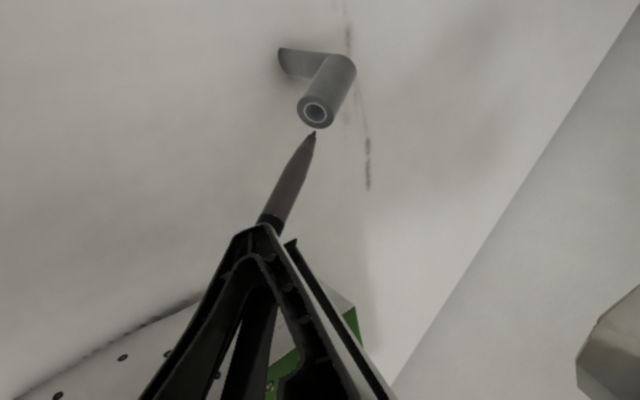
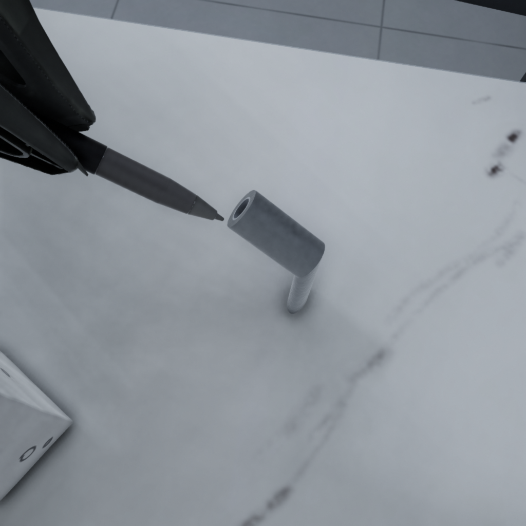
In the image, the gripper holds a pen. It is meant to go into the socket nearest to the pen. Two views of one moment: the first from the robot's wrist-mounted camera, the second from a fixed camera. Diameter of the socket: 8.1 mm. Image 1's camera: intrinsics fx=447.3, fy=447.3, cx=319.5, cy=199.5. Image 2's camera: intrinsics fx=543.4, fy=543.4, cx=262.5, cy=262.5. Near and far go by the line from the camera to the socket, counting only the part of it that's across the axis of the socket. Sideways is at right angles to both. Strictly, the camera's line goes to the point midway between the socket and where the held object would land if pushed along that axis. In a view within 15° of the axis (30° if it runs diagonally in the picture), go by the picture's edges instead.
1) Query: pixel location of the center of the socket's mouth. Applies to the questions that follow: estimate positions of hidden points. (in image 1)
x=315, y=113
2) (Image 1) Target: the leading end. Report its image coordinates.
x=315, y=130
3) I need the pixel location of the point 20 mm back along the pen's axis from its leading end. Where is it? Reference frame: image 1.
x=296, y=169
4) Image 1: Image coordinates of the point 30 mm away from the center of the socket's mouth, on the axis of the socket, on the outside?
x=286, y=163
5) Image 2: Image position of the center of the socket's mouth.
x=241, y=208
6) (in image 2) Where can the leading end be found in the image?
x=224, y=219
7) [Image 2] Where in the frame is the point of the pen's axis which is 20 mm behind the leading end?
x=169, y=193
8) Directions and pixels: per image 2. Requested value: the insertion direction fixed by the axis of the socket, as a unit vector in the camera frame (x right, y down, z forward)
[0.77, 0.55, 0.34]
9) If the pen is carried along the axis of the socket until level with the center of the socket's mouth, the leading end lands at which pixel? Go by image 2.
x=230, y=224
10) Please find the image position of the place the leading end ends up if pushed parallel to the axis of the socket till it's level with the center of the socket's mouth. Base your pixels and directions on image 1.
x=317, y=126
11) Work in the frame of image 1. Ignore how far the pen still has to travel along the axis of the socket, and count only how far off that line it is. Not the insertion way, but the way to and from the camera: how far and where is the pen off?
6 mm too far from the camera
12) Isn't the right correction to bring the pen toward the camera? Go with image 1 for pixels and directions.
Yes
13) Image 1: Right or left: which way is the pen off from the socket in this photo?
It's off to the right.
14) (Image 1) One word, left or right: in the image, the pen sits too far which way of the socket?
right
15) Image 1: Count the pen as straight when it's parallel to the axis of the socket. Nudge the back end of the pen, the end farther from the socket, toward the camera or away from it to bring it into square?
Toward the camera
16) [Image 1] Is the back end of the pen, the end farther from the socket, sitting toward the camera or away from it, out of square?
Away from it
